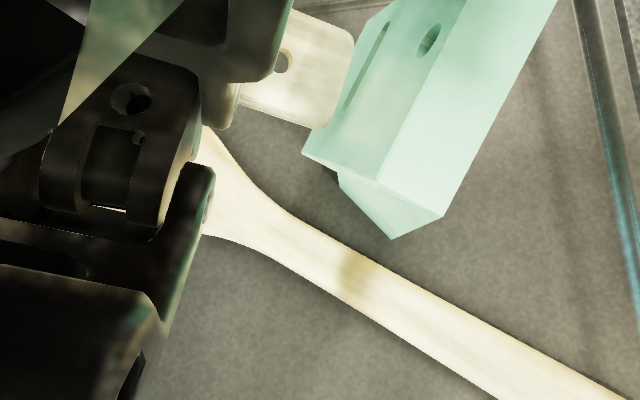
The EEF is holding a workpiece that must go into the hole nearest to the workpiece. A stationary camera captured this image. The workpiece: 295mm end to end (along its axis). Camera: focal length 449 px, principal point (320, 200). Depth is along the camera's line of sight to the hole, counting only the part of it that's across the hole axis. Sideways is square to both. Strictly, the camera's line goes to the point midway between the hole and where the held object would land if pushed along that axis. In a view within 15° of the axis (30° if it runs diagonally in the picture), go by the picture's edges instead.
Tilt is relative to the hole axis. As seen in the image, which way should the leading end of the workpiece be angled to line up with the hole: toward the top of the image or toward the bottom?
bottom
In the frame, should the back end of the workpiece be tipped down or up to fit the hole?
up
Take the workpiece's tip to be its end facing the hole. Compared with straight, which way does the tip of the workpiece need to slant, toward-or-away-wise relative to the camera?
Toward the camera
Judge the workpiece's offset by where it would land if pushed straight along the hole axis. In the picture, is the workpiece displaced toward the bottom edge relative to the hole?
Yes
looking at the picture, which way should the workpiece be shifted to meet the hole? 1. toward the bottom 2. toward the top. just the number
2
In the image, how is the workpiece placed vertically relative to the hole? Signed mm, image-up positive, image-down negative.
-7.0 mm
